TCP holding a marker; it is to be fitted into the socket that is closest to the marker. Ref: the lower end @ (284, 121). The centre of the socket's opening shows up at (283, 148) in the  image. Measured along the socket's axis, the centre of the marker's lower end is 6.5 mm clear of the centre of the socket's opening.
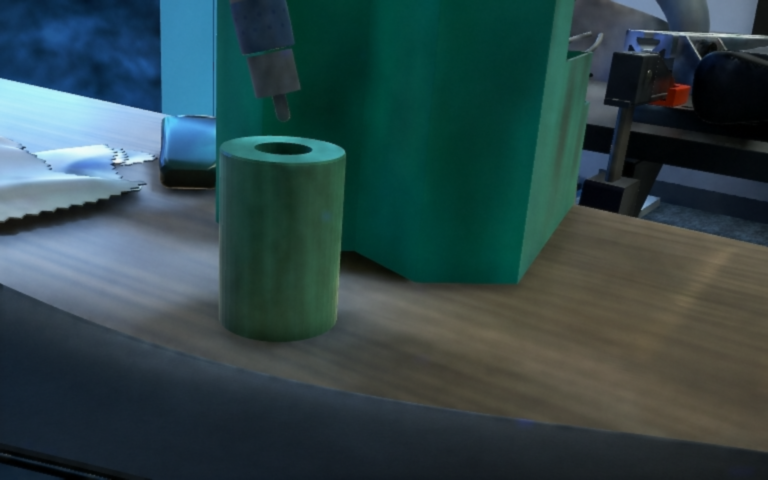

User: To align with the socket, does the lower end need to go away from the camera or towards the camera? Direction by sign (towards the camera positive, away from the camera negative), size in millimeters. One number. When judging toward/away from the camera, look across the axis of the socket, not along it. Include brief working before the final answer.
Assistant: Lower end at (284, 121), socket at (283, 148)
Gap along the axis ≈ 6.5 mm
Pushed straight in, it lands at (283, 149)
Its miss has a component of 1.5 px towards the camera
Scale that way ≈ 0.92 px/mm
Offset = 1.5 / 0.92 = 1.6 mm
So: -1.6

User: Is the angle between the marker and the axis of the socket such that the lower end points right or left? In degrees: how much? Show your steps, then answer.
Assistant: Lower end at (284, 121)
20 mm back along its center line: (264, 32)
If it were straight, that would be at (287, 31)
The difference has a component of 23.1 px left
At about 4.59 px/mm, that's 23.1 / 4.59 = 5.0 mm
Its rear end leans asin(5.0 / 20) = 14° that way, so its lower end points right
So: 14 degrees right

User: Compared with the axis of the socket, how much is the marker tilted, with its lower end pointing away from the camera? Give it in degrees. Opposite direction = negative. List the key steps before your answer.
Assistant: If it were straight, the marker would be seen about 80° from end-on
It's seen about 85° from end-on
Its rear end leans 85 - 80 = 5° away from the camera, so its lower end points towards the camera
So: -5
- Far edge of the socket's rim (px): (283, 142)
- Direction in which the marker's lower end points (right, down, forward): [0.19, 0.95, 0.25]
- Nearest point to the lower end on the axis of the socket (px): (284, 120)
